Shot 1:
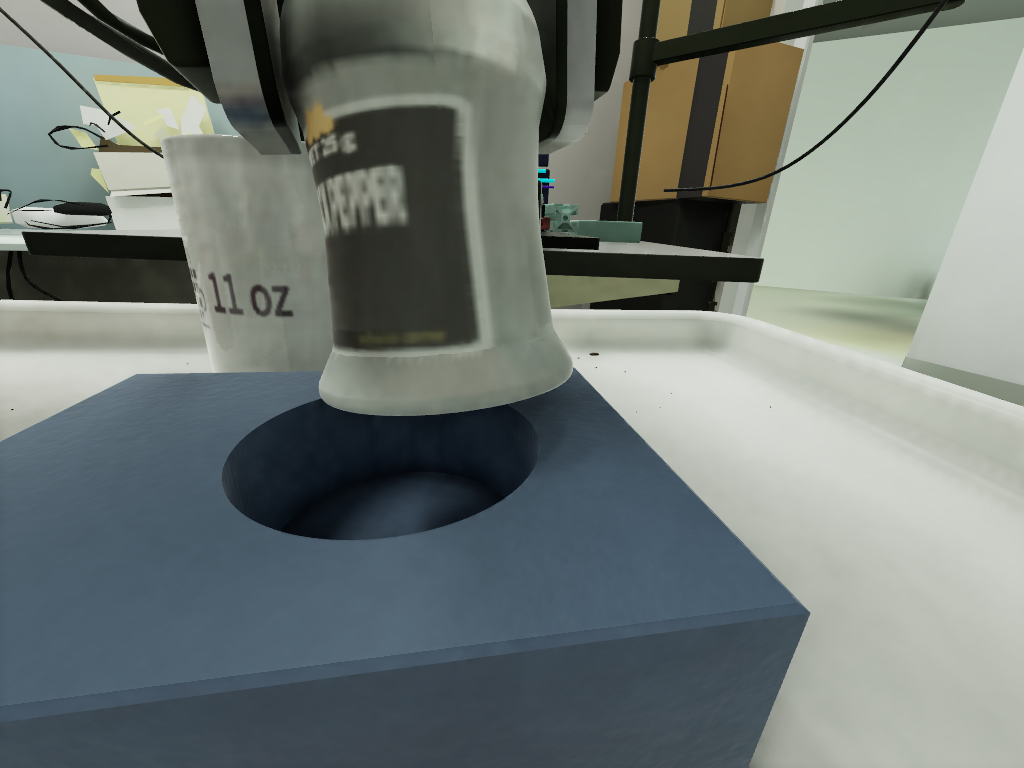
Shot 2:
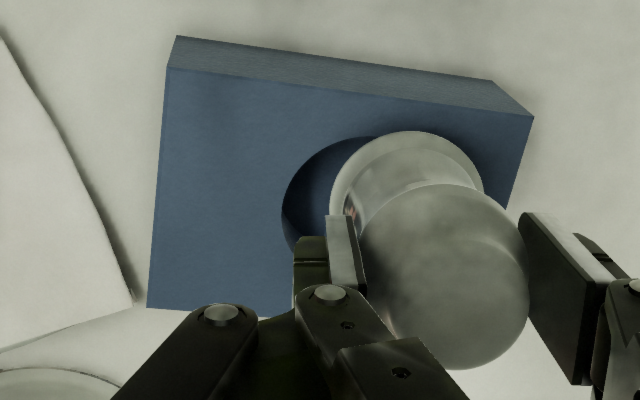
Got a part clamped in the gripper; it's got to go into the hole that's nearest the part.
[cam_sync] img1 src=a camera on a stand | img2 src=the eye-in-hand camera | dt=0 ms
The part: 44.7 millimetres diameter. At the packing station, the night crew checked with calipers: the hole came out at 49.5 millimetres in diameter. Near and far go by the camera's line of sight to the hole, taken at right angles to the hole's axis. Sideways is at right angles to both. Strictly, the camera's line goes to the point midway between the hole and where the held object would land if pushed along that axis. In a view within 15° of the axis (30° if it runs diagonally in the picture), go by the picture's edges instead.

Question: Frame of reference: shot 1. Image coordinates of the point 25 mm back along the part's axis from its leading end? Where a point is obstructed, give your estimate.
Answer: (436, 236)
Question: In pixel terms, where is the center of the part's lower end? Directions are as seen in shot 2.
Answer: (406, 206)
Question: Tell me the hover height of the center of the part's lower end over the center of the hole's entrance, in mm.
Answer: 7.9
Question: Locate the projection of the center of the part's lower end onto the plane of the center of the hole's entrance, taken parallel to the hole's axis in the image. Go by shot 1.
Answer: (452, 416)
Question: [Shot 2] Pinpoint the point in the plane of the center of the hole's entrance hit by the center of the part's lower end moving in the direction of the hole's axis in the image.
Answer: (400, 194)
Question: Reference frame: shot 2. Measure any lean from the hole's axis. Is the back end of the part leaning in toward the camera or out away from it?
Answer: toward
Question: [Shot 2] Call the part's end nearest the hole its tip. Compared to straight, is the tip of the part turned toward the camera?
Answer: No
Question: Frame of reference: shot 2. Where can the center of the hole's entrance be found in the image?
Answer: (363, 213)
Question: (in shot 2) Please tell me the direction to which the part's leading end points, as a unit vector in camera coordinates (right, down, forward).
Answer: [-0.04, -0.29, 0.96]
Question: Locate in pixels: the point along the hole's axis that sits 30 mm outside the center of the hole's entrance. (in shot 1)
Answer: (383, 255)
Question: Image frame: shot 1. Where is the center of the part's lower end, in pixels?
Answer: (451, 378)
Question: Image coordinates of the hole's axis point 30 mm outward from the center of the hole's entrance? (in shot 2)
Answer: (382, 264)
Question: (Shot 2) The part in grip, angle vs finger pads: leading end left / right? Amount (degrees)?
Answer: 0°
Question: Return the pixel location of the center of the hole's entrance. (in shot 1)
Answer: (395, 437)
